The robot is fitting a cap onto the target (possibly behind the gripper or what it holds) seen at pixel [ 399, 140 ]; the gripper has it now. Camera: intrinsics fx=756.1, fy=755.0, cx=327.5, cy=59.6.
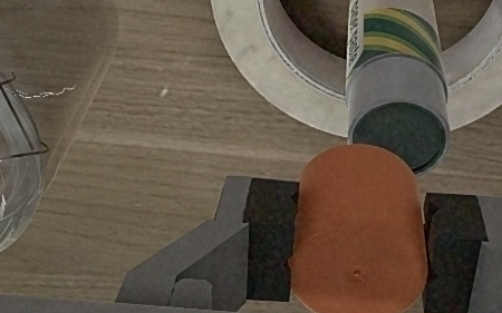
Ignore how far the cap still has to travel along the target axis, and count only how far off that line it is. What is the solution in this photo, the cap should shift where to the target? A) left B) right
B

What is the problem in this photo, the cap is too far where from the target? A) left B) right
A

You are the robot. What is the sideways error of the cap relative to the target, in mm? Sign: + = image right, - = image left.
-9.6 mm

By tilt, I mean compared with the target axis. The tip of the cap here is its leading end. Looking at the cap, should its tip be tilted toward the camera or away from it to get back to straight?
toward

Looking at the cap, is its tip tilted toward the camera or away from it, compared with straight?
away

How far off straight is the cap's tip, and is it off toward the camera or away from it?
4°, away from the camera

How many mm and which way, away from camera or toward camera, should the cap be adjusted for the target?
0.7 mm away from the camera.

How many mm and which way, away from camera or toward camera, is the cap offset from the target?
0.7 mm toward the camera.

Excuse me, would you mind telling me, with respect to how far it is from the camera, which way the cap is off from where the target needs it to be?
Too near the camera
